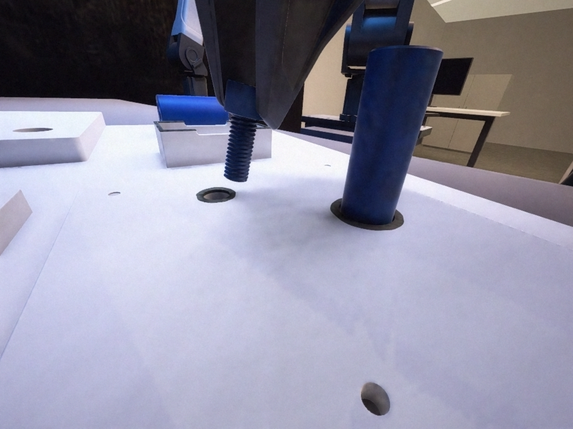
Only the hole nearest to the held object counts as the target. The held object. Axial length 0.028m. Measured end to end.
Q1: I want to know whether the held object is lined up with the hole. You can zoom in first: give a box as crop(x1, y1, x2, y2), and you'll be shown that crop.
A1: crop(150, 70, 290, 210)
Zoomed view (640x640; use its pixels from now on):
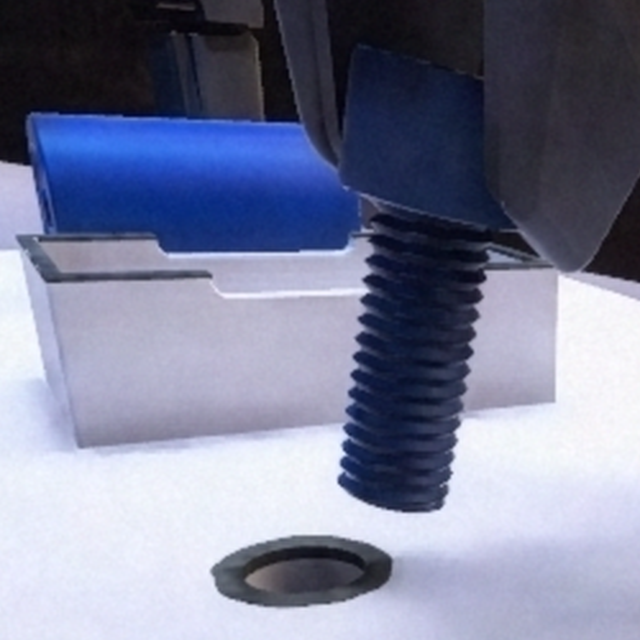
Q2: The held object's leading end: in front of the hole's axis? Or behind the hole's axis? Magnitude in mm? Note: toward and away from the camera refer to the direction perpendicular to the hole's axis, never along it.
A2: 0.3 mm behind
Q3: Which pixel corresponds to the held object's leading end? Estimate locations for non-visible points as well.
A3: (392, 493)
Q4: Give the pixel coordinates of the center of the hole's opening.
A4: (304, 568)
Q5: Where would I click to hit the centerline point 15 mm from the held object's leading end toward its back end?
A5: (424, 286)
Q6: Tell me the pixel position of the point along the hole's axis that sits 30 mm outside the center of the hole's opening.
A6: (258, 116)
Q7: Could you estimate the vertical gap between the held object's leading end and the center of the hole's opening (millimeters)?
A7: 5.5
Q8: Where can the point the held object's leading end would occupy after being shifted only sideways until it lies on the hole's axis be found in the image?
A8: (297, 498)
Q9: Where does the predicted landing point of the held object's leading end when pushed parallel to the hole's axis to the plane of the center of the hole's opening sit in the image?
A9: (396, 562)
